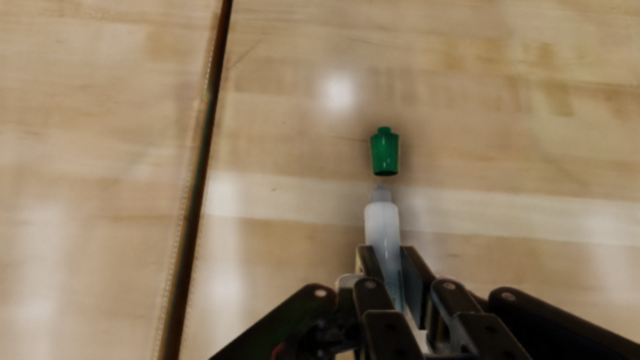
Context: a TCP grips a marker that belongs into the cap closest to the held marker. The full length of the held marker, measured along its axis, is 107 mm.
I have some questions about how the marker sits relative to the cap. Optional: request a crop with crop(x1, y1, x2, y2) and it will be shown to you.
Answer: crop(300, 140, 440, 280)
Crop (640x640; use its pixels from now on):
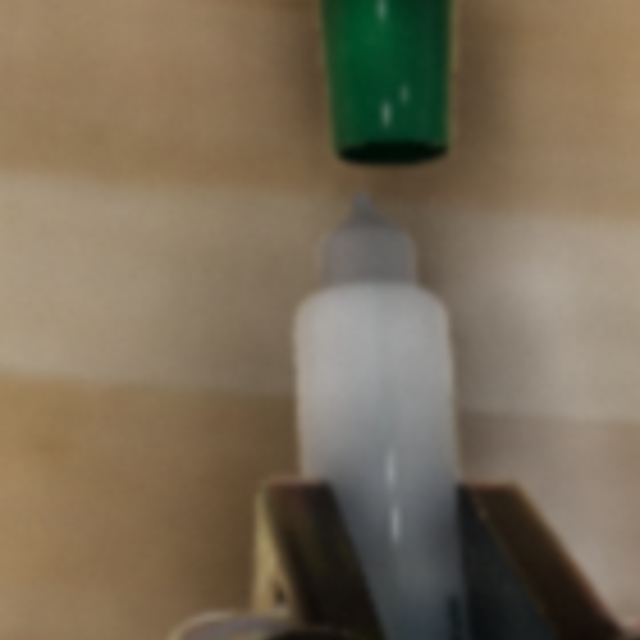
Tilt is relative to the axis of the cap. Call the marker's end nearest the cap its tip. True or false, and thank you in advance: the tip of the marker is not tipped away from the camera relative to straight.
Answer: False
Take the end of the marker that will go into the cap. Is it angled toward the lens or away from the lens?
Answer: Away from the lens
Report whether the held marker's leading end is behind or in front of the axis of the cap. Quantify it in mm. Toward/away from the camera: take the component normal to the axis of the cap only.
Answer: Hard to tell from this view: probably between 11 mm in front and 1 mm behind. A closer look or another angle would help.
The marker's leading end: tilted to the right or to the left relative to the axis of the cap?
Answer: left
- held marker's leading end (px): (360, 191)
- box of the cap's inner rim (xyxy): [336, 140, 446, 165]
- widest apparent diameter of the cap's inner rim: 110 px
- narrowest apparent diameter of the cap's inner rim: 24 px
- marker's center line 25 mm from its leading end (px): (374, 385)
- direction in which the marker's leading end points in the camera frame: [0.02, -0.89, 0.45]
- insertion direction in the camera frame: [0.01, -0.98, 0.21]
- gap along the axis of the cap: 6 mm
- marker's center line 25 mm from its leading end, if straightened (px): (366, 396)
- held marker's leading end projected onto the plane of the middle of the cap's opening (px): (359, 145)
